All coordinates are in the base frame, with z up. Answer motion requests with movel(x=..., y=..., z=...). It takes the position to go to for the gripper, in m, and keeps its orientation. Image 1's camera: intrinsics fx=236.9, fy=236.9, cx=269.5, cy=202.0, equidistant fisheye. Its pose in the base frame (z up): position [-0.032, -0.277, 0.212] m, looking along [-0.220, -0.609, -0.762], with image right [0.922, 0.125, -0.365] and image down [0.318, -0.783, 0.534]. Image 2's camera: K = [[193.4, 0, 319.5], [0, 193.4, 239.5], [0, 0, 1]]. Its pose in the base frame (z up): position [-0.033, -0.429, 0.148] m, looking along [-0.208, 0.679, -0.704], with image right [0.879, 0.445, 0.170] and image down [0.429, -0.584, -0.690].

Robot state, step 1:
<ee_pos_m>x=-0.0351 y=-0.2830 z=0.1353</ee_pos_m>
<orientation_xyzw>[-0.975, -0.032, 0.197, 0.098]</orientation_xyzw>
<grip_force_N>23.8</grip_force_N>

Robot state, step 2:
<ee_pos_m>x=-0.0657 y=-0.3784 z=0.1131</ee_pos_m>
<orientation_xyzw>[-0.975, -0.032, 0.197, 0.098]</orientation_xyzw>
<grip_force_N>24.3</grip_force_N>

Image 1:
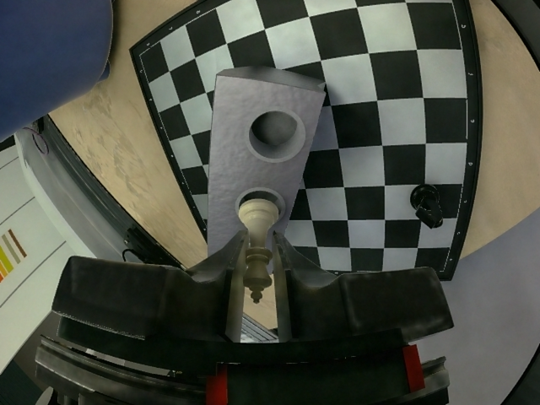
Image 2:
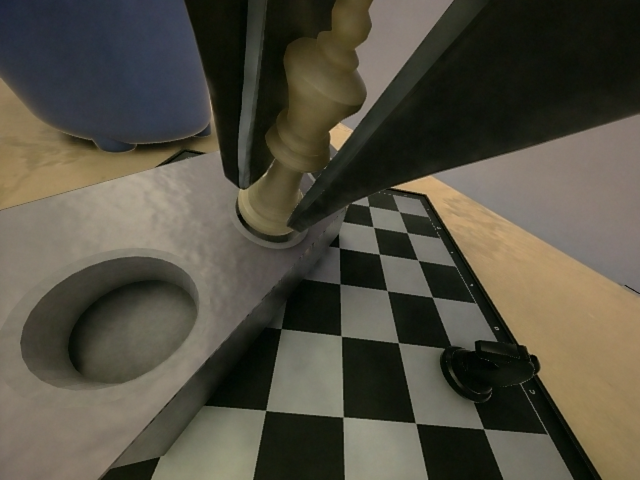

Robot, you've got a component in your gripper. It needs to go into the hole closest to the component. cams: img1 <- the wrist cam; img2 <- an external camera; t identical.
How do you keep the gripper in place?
movel(x=-0.0657, y=-0.3784, z=0.1131)
